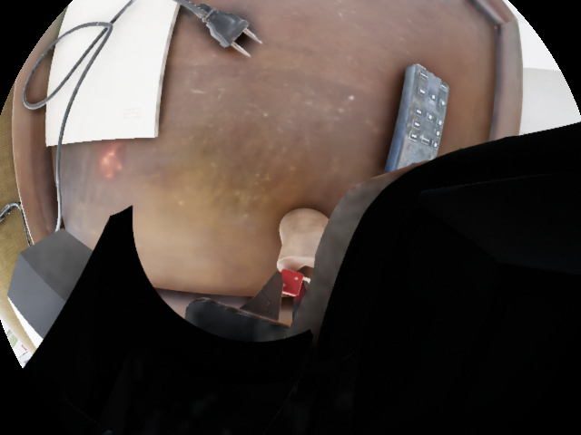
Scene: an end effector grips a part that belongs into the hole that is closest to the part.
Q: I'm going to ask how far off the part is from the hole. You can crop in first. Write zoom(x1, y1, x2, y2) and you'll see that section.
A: zoom(240, 220, 360, 340)
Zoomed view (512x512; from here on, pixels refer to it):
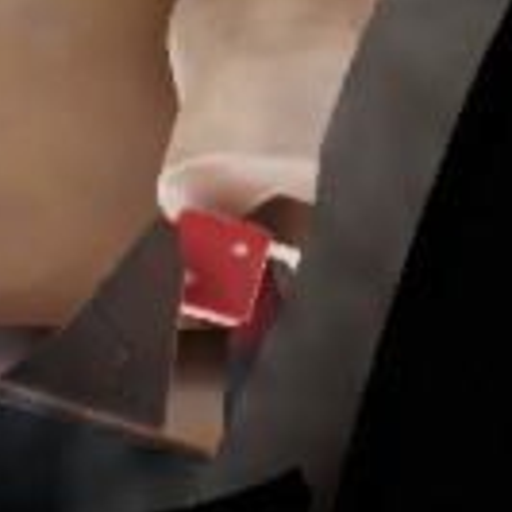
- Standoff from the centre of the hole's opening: 1.7 mm
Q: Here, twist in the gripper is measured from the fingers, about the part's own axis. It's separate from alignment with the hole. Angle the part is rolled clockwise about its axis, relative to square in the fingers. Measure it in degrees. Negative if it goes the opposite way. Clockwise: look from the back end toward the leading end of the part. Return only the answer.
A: -11
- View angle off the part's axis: 81 degrees
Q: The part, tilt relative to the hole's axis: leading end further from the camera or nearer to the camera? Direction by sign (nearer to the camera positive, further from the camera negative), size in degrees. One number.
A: 11
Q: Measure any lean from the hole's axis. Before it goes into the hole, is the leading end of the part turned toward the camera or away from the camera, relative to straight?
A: toward
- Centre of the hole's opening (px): (309, 230)
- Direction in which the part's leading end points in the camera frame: [0.27, -0.88, 0.40]
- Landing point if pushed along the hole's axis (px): (225, 212)
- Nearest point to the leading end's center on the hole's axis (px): (306, 241)
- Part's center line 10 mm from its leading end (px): (204, 287)
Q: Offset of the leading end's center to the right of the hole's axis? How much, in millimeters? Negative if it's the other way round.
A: -12.8
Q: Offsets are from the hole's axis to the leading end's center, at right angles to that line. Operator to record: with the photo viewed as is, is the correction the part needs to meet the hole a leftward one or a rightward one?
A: Rightward
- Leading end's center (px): (222, 223)
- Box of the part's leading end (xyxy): [175, 202, 275, 241]
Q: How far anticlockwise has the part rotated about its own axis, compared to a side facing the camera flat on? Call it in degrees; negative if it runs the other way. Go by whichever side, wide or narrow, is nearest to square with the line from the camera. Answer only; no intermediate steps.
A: -4
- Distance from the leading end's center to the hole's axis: 12.8 mm
